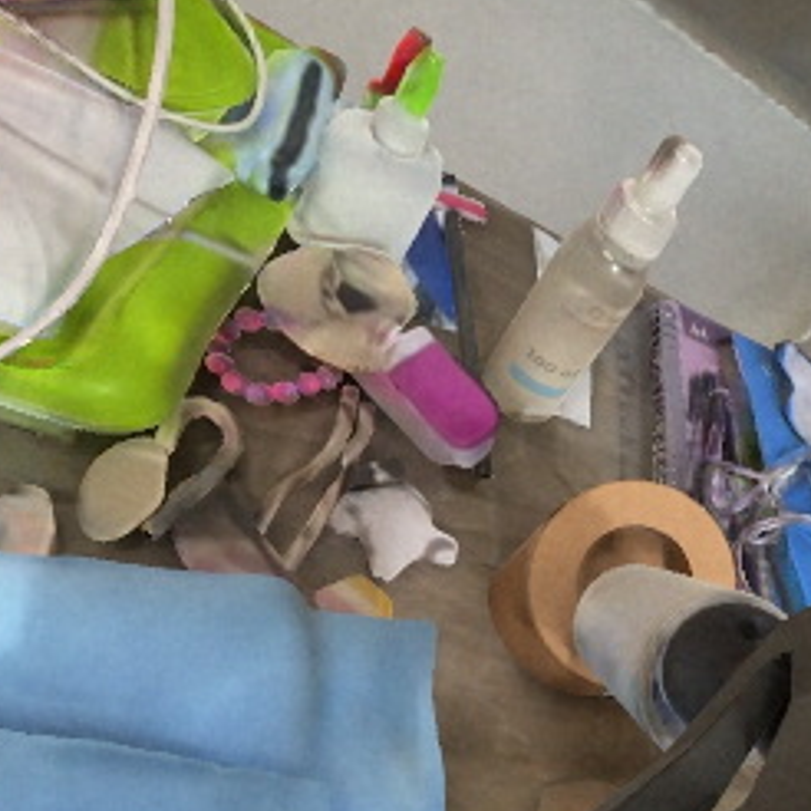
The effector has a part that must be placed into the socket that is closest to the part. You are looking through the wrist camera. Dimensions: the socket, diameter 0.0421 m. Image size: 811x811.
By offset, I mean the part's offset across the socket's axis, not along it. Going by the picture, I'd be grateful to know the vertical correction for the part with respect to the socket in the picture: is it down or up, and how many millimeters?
Up, 12.7 mm
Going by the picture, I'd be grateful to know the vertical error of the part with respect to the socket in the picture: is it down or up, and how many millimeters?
Down, 12.7 mm
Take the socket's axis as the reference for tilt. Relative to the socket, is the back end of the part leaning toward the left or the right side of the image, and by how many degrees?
Toward the right side, 3.3 degrees
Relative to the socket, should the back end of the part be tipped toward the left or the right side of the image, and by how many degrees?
Toward the left side, 3.3 degrees
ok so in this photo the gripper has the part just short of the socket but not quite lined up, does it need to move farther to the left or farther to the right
farther to the right
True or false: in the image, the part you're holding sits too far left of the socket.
True
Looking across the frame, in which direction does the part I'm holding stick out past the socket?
To the left.
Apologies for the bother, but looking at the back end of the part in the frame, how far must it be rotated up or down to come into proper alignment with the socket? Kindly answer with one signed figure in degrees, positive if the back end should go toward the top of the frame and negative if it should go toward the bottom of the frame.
+3.9°
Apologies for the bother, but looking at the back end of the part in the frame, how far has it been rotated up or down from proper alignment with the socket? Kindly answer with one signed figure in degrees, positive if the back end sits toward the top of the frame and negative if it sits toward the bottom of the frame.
-3.9°
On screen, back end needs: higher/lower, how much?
Higher, 3.9°
